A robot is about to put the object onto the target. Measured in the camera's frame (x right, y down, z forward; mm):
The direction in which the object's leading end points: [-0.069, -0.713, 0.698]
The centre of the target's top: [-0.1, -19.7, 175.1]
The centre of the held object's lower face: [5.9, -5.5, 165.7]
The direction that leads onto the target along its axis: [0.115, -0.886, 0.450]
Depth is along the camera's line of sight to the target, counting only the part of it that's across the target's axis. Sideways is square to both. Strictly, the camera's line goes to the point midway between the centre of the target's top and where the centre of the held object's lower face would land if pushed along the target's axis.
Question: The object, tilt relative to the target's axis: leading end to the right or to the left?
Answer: left
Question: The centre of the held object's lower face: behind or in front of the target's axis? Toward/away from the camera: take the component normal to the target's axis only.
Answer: in front
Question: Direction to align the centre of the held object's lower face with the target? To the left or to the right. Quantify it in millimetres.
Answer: 7.9 mm left
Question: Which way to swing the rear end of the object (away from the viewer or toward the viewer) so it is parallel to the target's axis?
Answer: away
